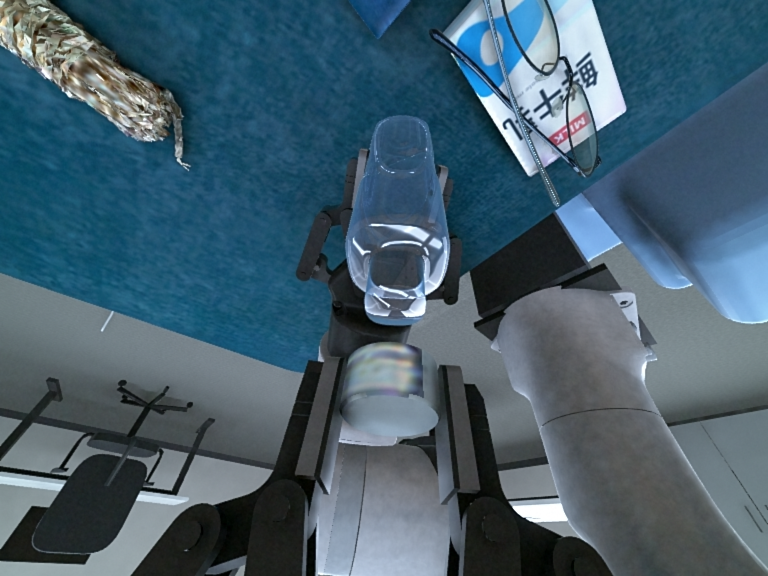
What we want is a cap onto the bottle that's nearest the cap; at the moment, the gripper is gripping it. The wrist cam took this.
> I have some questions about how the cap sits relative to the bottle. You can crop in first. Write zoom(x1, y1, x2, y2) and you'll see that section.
zoom(320, 260, 530, 470)
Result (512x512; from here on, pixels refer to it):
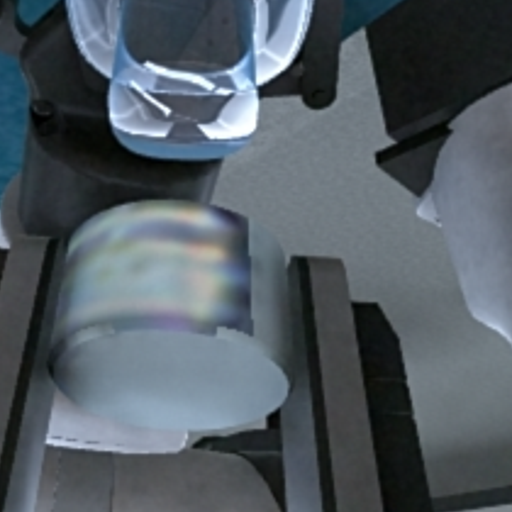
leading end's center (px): (175, 265)
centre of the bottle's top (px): (182, 115)
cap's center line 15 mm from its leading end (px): (171, 363)
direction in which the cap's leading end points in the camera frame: [0.06, -0.69, 0.72]
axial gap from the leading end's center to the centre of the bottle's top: 24.3 mm
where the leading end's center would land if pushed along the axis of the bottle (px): (181, 139)
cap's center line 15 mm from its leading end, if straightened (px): (171, 365)
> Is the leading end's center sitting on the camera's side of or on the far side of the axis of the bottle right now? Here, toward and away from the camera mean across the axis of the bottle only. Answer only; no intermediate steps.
far side
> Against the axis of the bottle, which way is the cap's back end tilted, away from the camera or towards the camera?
towards
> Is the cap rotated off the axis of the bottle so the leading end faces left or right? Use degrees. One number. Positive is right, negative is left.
0.0
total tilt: 3.1 degrees
